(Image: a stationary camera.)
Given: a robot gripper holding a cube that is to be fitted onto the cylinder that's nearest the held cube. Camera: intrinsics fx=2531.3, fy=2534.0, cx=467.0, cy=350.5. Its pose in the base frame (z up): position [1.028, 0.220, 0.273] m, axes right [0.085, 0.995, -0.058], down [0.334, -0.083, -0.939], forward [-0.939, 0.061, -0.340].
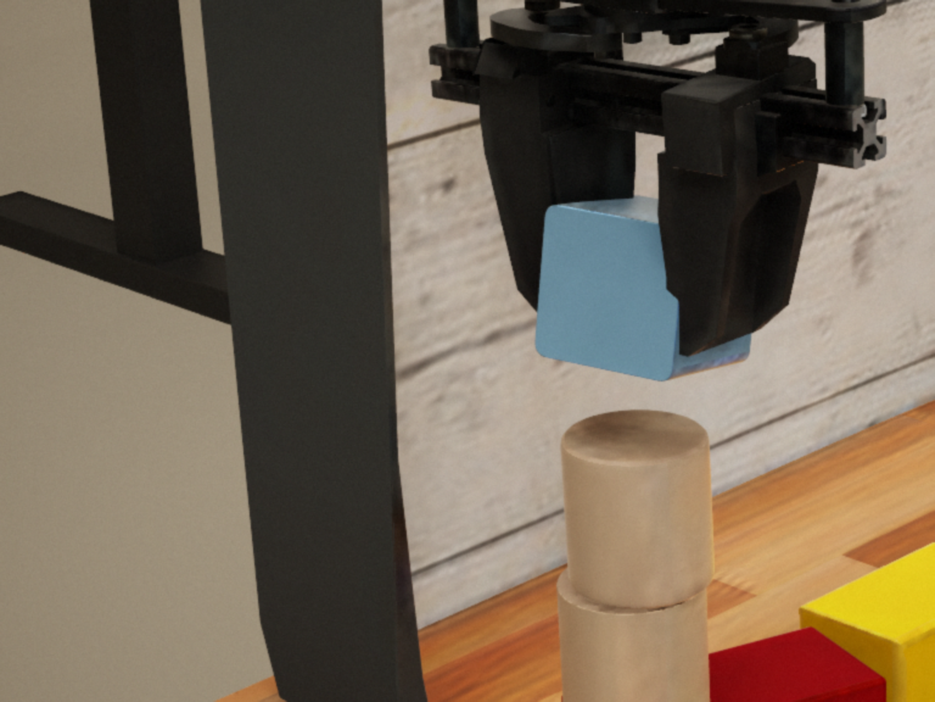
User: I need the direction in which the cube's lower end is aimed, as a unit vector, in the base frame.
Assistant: [0.14, -0.14, -0.98]
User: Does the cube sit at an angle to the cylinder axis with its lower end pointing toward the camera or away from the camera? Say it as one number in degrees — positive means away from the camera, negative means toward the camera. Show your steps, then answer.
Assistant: If it were straight, the cube would be seen about 70° from end-on
It's seen about 79° from end-on
Its top leans 79 - 70 = 9° away from the camera, so its lower end points toward the camera
=> -9
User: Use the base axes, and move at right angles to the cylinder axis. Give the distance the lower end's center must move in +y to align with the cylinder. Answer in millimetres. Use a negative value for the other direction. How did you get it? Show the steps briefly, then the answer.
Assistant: Move right ≈ -2.0 mm, along [0.13, 0.99, 0.00]
Move away from the camera ≈ 1.9 mm, along [-0.99, 0.13, 0.00]
y: -2.0 × 0.99 + 1.9 × 0.13 = -1.7 mm
=> -1.7
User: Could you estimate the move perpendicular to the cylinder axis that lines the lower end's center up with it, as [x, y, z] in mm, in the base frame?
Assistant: [-2.2, -1.7, 0.0]
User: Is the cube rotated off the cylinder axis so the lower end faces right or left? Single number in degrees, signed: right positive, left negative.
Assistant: -7
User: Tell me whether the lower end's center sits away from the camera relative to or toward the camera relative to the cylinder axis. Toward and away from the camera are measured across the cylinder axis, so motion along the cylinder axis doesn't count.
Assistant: toward
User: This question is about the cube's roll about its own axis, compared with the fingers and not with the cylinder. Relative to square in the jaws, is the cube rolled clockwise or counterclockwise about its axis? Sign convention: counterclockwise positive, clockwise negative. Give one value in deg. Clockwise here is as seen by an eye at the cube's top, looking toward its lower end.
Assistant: +8
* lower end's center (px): (641, 359)
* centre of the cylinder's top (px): (634, 433)
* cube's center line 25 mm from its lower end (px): (653, 229)
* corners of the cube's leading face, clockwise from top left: (534, 355), (616, 337), (748, 364), (670, 383)
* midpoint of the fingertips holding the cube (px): (651, 318)
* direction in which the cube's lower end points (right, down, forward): [-0.07, 0.98, 0.20]
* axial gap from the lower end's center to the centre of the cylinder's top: 15.8 mm
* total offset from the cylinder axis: 2.8 mm
